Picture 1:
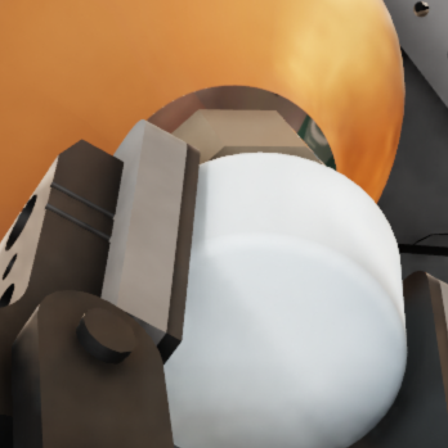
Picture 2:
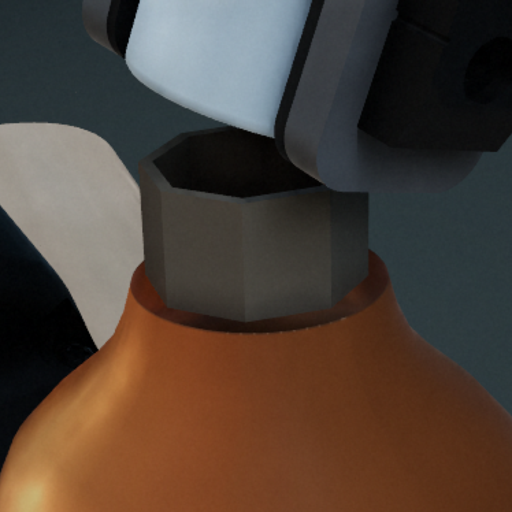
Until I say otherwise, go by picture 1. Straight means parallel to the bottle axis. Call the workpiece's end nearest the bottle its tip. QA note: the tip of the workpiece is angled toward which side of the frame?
Right
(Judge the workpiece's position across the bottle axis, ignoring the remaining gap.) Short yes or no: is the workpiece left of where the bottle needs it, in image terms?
Yes
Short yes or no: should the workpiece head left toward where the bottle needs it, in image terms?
No
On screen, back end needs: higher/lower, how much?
Higher, 11°
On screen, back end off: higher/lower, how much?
Lower, 11°
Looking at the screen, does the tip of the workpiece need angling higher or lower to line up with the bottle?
Lower
